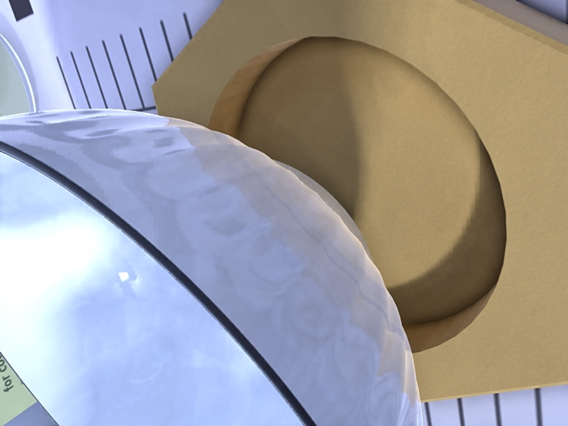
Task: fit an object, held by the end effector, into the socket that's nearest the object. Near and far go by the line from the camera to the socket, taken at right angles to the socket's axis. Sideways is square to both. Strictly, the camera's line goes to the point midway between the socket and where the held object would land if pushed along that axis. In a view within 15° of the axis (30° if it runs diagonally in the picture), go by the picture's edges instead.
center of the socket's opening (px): (328, 212)
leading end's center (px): (281, 249)
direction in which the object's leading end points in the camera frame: [0.57, -0.51, 0.64]
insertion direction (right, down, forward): [0.57, -0.39, 0.72]
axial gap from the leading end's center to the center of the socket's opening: 6.2 mm
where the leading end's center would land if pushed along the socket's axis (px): (295, 239)
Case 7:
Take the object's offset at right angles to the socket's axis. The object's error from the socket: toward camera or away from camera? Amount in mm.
Away from camera, 15.2 mm.
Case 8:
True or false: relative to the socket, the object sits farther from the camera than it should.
True
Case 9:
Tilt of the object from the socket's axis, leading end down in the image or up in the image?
up
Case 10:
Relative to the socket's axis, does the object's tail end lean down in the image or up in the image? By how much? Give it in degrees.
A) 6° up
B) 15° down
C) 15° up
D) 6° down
D
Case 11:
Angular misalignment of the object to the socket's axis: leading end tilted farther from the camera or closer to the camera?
closer
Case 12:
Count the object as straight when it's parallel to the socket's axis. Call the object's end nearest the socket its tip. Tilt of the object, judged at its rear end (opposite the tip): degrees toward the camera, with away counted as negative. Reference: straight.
-6°
